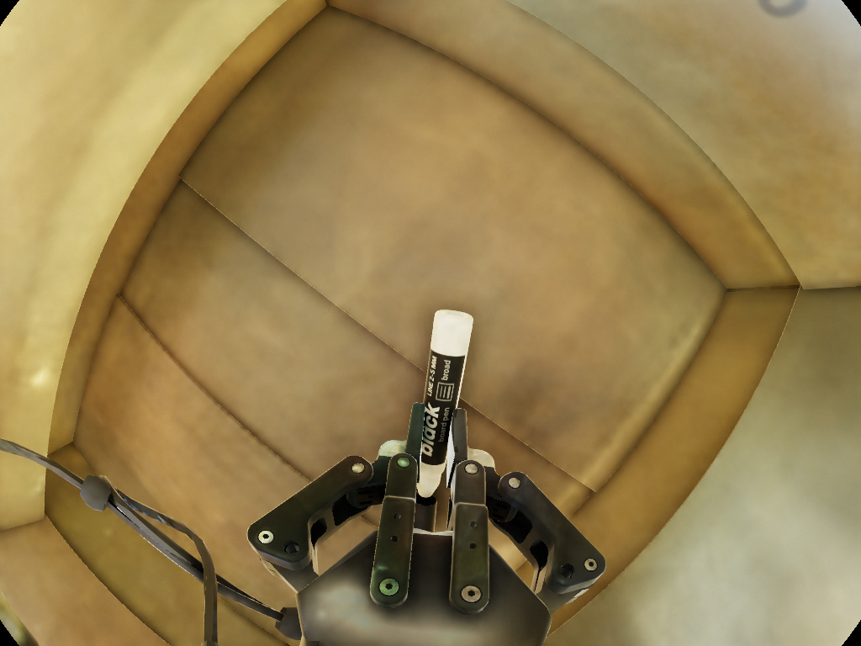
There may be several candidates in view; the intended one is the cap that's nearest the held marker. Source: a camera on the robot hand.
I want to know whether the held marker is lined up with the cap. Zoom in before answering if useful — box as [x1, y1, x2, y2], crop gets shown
[380, 410, 490, 520]
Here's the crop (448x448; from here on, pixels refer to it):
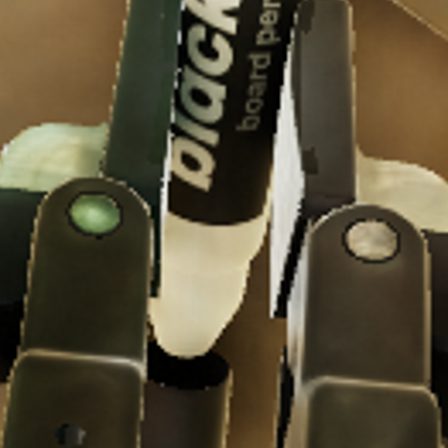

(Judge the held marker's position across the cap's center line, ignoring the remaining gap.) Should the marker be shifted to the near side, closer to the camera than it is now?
Yes

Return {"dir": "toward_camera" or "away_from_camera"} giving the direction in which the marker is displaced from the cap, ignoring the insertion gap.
{"dir": "away_from_camera"}

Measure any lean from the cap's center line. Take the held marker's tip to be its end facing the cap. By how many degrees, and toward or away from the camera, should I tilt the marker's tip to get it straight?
14 degrees, toward the camera.

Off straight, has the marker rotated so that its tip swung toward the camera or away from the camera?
Away from the camera

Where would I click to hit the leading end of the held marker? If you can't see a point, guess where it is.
x=184, y=339

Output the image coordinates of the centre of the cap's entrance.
x=179, y=365

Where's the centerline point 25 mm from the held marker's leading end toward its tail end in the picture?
x=206, y=208

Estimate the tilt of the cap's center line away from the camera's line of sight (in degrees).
61

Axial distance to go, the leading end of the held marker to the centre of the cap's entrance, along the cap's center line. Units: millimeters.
4 mm

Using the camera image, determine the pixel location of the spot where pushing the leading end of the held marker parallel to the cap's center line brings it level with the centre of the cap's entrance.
x=180, y=359
